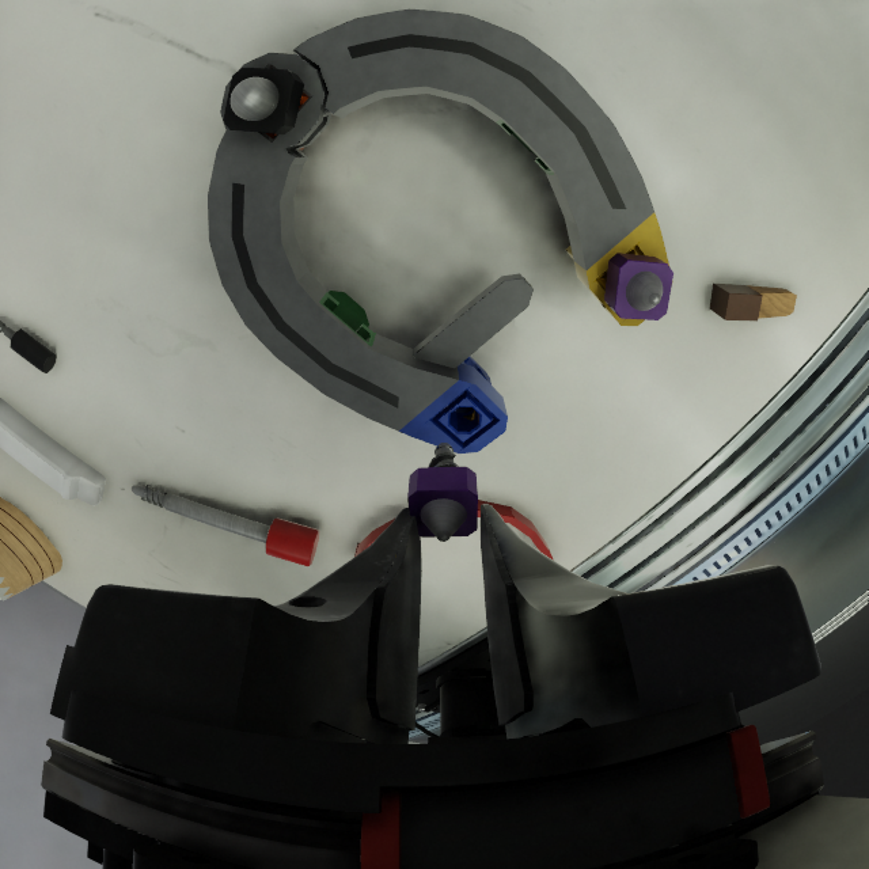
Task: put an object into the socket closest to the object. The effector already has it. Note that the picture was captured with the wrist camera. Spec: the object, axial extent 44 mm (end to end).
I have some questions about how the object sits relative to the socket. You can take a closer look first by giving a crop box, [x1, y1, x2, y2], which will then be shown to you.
[370, 350, 520, 500]
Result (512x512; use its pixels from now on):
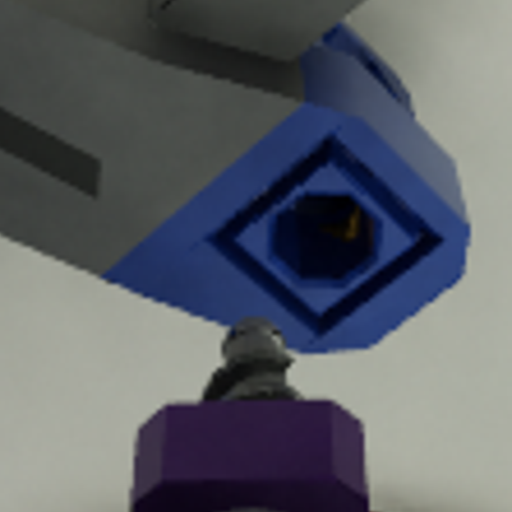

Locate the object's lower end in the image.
(254, 334)

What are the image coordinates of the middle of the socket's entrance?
(324, 240)

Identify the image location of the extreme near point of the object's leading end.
(252, 310)

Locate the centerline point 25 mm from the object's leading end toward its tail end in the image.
(253, 495)

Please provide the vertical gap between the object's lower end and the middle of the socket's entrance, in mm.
18.2 mm

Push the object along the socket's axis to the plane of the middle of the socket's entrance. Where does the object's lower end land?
(252, 240)

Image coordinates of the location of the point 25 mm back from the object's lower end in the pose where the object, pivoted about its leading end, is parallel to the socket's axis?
(257, 492)

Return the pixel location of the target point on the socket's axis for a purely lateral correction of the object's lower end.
(332, 333)
